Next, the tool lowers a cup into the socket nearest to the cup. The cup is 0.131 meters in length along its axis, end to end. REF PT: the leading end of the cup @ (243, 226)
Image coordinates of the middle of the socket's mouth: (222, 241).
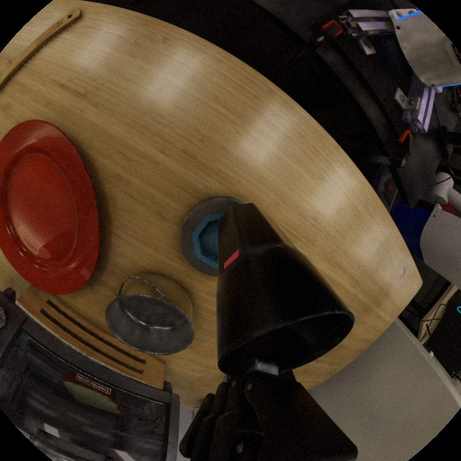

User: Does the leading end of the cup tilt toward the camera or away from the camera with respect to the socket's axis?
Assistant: Toward
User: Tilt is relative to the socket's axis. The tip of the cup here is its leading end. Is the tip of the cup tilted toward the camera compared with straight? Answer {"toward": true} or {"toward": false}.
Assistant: {"toward": true}
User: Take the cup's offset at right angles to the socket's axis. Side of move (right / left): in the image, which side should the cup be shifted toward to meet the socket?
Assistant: Left
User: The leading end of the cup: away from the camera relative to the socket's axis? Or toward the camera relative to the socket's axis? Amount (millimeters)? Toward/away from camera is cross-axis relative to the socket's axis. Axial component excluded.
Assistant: Toward, 18 mm
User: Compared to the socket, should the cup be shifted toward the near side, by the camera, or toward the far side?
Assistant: Toward the far side, 18 mm.
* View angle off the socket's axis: 25°
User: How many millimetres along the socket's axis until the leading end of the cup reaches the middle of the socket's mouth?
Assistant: Can't tell exactly from this far: probably 12 to 36 mm. A closer look would settle it.
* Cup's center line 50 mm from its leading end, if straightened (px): (255, 248)
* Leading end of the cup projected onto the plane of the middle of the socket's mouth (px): (240, 219)
